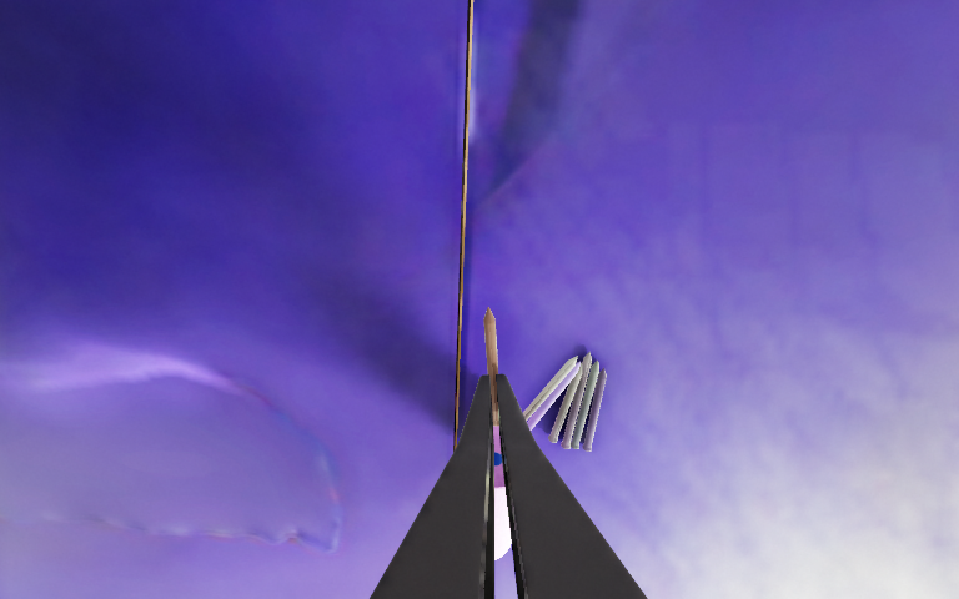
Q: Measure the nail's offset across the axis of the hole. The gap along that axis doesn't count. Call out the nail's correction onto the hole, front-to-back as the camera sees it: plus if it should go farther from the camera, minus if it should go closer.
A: -2.9 mm
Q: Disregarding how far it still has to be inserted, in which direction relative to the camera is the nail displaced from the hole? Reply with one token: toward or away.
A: away
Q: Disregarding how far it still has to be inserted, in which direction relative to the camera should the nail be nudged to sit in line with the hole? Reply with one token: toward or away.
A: toward
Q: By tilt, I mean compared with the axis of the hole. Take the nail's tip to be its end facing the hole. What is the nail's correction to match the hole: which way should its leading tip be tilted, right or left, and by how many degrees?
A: Left, 8 degrees
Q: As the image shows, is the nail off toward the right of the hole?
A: No
